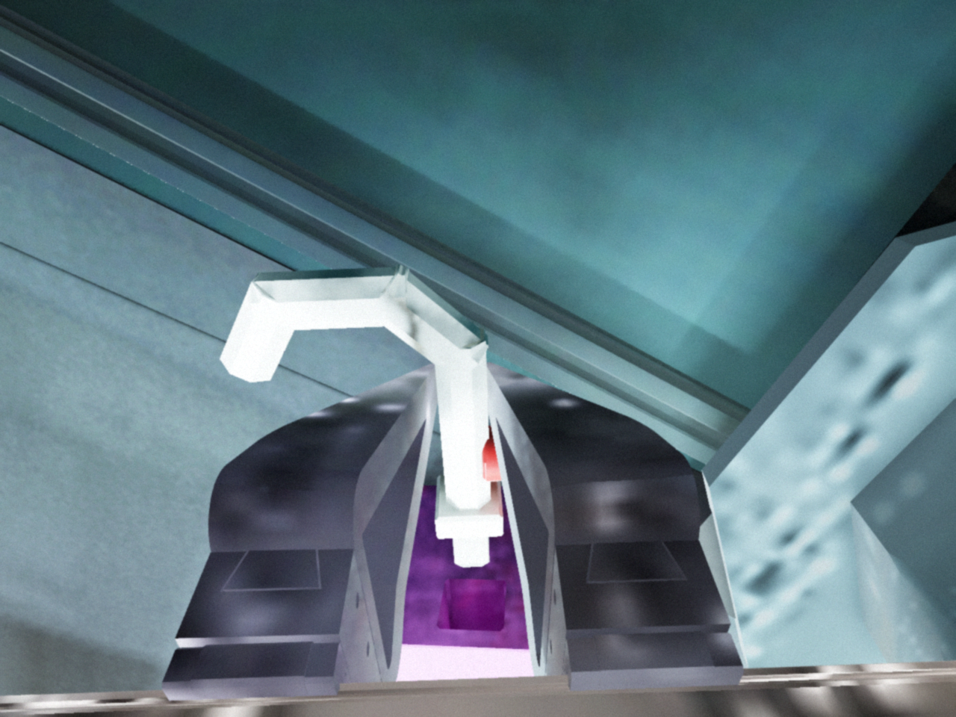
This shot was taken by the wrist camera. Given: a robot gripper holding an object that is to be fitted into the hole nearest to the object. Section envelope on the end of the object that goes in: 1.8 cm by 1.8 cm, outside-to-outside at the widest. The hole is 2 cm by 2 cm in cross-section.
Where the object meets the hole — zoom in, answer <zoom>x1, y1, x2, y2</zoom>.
<zoom>340, 347, 710, 717</zoom>
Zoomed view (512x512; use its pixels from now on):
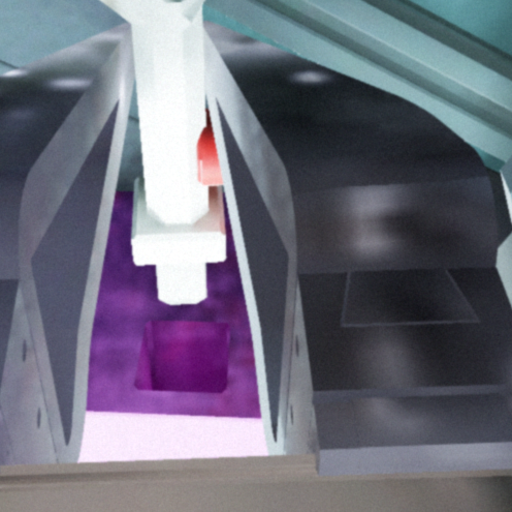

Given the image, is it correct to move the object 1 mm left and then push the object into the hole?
Not yet. Swing the object's back end 7° away from the camera, pivoting on its leading end. Roll it 6° clockwise, as seen from its back end. Then make that move, and push it straight in.

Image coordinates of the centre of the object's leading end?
(183, 292)

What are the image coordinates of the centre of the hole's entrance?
(184, 354)

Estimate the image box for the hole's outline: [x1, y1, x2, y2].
[133, 320, 230, 393]

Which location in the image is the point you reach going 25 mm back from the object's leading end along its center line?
(178, 207)

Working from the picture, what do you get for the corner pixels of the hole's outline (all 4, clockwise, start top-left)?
(146, 320), (230, 322), (226, 393), (133, 389)

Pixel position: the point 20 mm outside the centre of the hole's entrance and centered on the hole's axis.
(178, 284)

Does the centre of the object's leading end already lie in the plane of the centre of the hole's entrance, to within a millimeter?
No

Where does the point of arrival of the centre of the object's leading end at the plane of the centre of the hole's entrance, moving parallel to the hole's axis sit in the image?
(187, 355)
